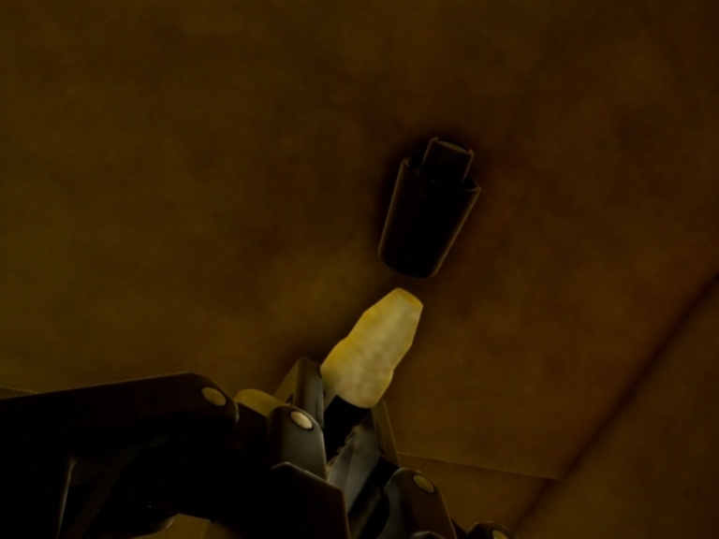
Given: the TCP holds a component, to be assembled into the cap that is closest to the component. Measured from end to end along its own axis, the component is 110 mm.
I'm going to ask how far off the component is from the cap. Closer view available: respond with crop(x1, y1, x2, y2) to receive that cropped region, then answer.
crop(270, 220, 510, 460)
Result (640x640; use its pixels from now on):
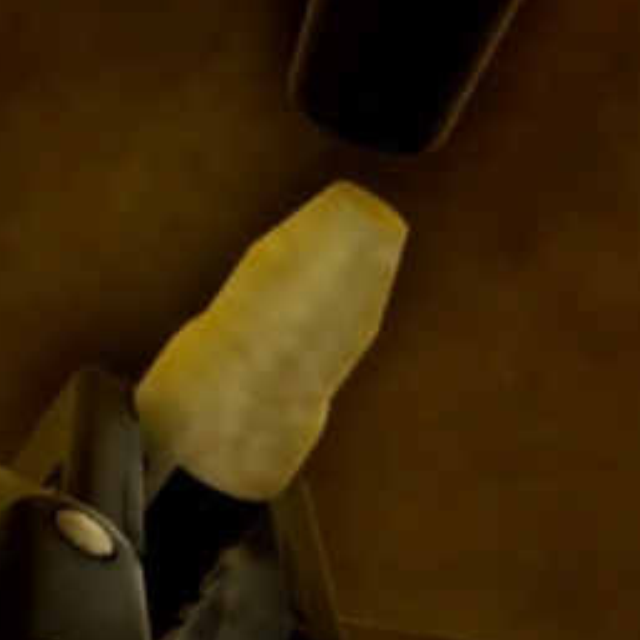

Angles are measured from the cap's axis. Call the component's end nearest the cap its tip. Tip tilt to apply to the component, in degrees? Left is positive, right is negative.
+12°

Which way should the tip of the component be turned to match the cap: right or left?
Left

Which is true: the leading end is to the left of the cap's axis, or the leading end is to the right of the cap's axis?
Right

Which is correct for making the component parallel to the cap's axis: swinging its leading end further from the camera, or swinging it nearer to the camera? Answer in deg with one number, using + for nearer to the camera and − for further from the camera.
13

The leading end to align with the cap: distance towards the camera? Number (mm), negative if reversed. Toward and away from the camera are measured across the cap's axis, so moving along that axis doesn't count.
-2.7

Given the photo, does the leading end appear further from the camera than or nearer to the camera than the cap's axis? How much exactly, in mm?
2.7 mm nearer

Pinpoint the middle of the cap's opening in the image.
[366, 109]

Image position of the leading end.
[372, 206]

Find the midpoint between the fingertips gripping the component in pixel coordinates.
[144, 498]

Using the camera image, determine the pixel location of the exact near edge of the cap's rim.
[353, 140]

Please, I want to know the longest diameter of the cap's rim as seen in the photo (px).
158

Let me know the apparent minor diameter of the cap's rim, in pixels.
64

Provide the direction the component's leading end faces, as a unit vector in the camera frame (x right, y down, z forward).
[0.53, -0.81, -0.25]

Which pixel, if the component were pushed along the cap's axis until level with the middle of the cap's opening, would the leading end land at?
[401, 135]

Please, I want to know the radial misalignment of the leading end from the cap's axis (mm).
4.7
